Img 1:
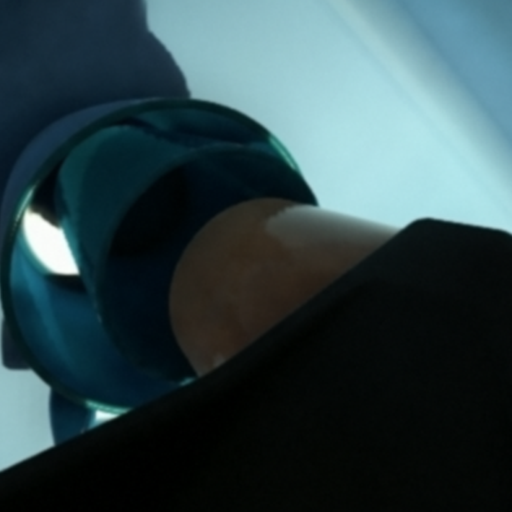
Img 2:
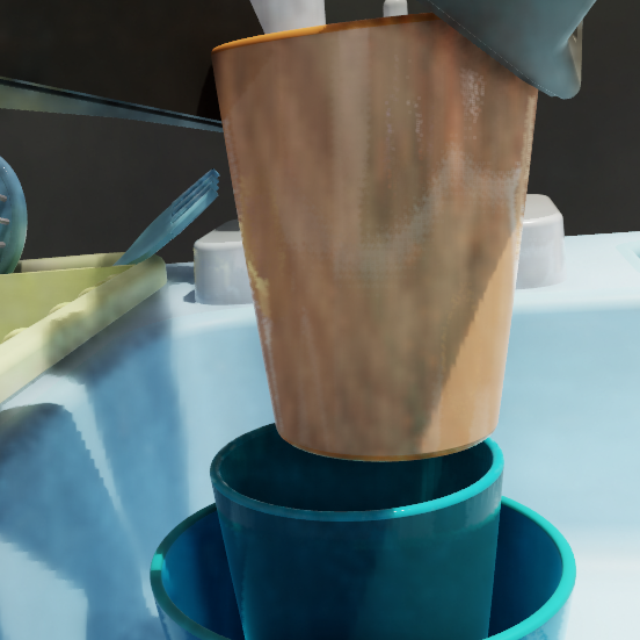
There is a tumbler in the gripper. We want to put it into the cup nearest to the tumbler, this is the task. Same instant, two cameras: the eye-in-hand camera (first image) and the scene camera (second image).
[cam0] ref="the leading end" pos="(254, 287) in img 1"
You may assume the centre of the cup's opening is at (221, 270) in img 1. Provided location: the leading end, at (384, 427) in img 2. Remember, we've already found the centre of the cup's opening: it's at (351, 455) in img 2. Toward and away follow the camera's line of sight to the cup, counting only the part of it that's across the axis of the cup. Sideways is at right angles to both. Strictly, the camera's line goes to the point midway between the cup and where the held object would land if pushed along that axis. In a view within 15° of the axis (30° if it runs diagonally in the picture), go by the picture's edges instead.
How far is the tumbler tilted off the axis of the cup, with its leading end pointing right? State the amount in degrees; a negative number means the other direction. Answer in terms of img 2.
-1
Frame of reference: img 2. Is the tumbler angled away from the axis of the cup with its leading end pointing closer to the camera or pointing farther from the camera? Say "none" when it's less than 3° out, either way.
none
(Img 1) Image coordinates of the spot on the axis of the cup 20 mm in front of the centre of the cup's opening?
(281, 318)
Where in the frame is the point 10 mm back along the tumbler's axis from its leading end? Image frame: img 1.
(286, 310)
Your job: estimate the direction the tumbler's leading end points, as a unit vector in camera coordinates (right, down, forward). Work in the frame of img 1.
[-0.50, -0.26, 0.83]
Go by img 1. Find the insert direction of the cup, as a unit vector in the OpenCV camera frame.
[-0.47, -0.27, 0.84]
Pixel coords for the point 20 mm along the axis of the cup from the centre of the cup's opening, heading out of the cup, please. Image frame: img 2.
(343, 319)
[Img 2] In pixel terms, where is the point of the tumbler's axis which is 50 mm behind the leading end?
(372, 54)
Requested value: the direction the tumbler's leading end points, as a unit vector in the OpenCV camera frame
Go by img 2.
[0.10, 0.96, 0.26]
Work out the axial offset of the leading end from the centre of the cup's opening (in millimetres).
4 mm
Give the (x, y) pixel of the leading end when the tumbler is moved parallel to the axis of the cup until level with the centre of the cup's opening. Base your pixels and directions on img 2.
(385, 452)
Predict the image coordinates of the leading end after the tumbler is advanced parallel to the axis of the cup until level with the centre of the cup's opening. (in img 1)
(243, 279)
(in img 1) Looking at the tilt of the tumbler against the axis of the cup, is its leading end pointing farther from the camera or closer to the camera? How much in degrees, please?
Closer, 1°
